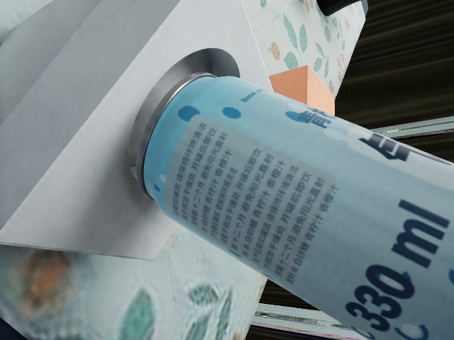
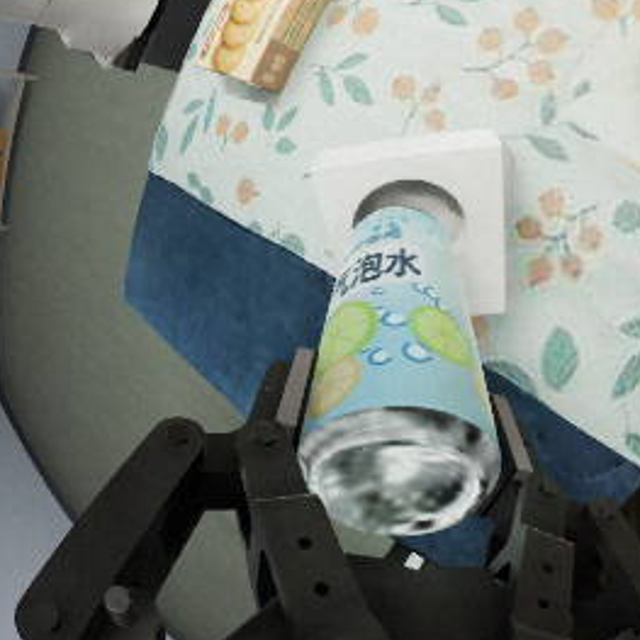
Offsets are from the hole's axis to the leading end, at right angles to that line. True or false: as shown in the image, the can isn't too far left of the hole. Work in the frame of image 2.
False

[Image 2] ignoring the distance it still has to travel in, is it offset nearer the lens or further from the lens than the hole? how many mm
further from the lens, 8.0 mm

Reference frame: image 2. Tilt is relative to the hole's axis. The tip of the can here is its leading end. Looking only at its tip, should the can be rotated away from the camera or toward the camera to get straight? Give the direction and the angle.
Toward the camera, 8°
